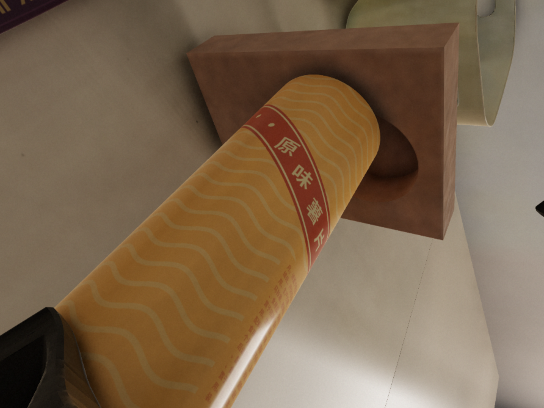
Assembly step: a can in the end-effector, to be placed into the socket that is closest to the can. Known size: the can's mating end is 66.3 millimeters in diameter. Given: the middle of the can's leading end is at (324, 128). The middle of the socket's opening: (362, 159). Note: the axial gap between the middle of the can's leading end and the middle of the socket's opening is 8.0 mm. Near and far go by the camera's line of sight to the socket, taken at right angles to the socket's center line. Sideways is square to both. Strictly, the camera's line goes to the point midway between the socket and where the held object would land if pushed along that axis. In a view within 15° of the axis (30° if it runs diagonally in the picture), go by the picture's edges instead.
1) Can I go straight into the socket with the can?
Not yet. Move the can 28.9 mm right and 9.8 mm away from the camera. Then slide it straight in.
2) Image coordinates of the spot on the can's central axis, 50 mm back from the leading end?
(282, 181)
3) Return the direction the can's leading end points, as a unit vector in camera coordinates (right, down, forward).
[0.46, -0.62, 0.64]
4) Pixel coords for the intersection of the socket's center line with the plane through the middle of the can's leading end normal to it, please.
(357, 167)
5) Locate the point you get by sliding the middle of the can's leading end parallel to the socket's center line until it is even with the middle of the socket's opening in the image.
(330, 121)
